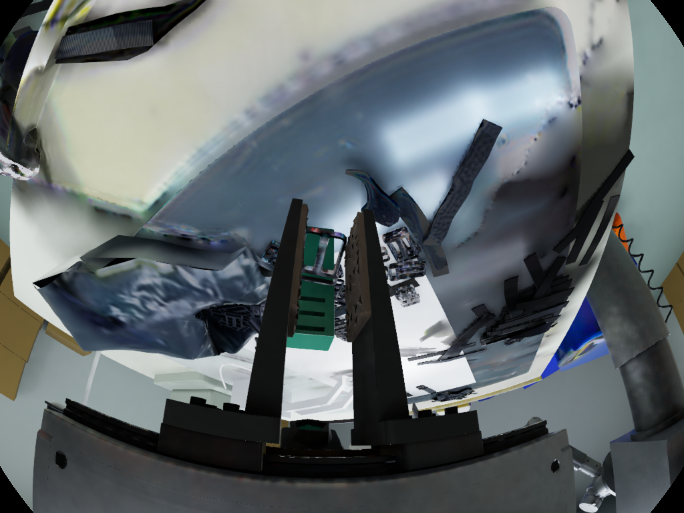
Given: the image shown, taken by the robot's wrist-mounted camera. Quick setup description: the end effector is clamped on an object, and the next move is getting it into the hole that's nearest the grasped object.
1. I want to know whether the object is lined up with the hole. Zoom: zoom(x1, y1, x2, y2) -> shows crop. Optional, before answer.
zoom(240, 200, 380, 340)
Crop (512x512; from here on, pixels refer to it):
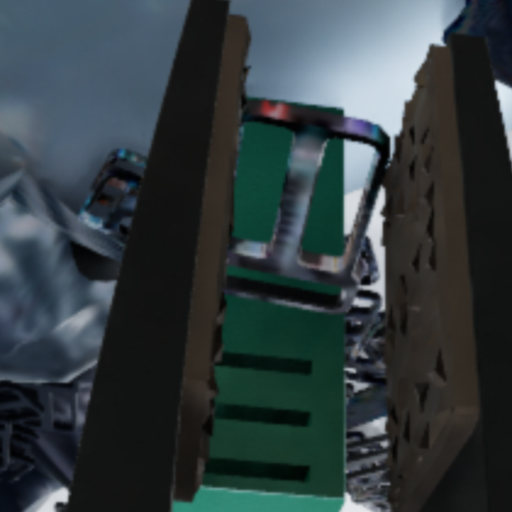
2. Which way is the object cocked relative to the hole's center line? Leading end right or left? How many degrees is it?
left, 0.2°
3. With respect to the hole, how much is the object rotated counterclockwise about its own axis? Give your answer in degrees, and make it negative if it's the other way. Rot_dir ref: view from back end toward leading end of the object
-5.5
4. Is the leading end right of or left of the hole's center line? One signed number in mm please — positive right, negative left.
0.8
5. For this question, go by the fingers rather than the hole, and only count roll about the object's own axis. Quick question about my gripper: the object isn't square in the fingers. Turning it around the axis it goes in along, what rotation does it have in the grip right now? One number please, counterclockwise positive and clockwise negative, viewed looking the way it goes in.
-5.3°
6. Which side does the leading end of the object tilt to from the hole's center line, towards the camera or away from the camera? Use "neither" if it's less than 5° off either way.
neither
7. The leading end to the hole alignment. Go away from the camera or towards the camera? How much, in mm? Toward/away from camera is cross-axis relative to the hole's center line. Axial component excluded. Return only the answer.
towards, 0.3 mm
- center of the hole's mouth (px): (245, 413)
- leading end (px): (274, 297)
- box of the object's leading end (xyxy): [199, 277, 348, 318]
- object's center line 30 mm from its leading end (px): (306, 150)
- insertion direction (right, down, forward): [-0.20, 0.64, 0.74]
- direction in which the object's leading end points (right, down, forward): [-0.20, 0.65, 0.73]
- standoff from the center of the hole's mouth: 33.9 mm
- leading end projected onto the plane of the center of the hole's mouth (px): (250, 412)
